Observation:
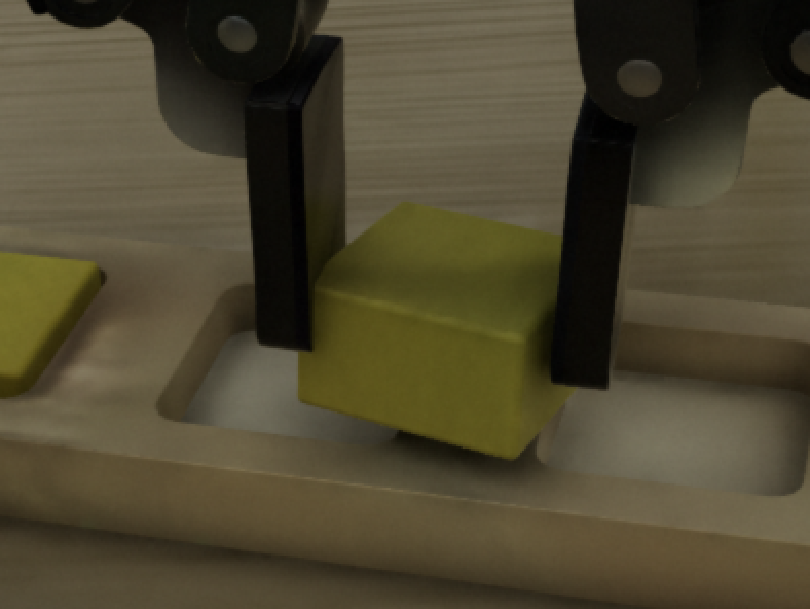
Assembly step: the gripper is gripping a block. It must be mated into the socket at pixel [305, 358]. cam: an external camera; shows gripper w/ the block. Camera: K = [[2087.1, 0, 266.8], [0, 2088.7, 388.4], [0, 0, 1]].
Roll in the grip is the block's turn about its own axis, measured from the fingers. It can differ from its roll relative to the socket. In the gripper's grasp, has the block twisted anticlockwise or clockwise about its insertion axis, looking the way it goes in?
Clockwise
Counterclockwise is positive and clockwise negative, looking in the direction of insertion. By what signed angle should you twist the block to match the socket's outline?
+12°
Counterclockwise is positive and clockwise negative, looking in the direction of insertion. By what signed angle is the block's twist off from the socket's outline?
-12°
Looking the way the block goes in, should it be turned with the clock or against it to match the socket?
Against it
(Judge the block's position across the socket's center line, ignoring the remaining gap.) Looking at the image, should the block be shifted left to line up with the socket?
Yes
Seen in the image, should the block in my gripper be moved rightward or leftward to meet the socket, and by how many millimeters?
Leftward, 19.5 mm
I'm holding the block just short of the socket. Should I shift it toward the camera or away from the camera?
I should shift it away from the camera.
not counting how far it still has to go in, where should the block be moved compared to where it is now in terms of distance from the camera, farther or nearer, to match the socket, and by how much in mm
farther, 13.2 mm
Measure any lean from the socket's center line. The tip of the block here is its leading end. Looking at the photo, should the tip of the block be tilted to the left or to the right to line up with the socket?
To the right.
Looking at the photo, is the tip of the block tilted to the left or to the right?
To the left.
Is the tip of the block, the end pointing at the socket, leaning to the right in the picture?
No
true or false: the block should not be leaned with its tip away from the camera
false
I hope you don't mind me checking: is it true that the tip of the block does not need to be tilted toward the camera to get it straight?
Yes
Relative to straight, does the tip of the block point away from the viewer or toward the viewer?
toward
